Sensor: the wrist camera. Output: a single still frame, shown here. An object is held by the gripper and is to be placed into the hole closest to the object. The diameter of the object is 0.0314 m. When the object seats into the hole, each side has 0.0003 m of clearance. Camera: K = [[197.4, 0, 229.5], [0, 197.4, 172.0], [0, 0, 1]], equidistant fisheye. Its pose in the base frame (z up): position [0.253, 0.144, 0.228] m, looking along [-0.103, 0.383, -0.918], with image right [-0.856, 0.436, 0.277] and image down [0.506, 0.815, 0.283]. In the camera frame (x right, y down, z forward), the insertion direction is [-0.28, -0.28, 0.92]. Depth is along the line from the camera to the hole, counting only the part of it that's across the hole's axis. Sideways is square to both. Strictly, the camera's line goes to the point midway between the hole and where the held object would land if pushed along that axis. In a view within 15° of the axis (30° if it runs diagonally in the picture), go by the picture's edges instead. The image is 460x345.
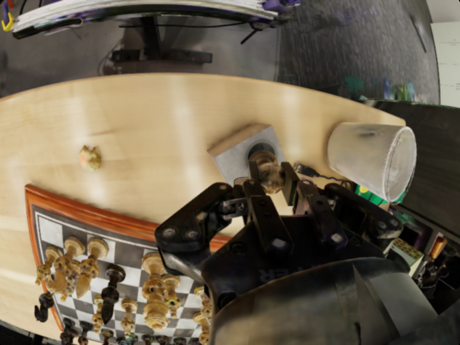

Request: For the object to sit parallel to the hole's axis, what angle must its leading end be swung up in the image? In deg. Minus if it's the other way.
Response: -7.7
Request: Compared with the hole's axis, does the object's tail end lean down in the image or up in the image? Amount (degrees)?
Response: Down, 7.7°
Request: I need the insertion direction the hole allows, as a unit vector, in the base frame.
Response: [0.00, 0.00, -1.00]
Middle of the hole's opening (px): (261, 157)
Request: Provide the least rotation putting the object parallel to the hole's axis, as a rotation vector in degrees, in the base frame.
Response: [-8, -15, 0]
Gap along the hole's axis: 9 mm
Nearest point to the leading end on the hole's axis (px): (265, 159)
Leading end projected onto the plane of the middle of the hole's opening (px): (258, 162)
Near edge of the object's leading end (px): (249, 157)
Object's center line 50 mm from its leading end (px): (271, 180)
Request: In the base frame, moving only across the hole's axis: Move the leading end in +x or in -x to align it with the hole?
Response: -x
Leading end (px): (262, 164)
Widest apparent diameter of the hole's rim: 30 px
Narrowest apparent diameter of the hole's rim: 26 px
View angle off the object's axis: 16.8°
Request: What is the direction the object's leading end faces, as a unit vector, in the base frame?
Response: [-0.25, 0.14, -0.96]
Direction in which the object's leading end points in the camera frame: [0.01, -0.29, 0.96]
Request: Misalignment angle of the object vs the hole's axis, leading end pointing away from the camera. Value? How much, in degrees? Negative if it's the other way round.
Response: +15.0
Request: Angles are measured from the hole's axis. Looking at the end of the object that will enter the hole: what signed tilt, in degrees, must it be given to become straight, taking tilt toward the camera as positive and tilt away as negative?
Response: 15.0°
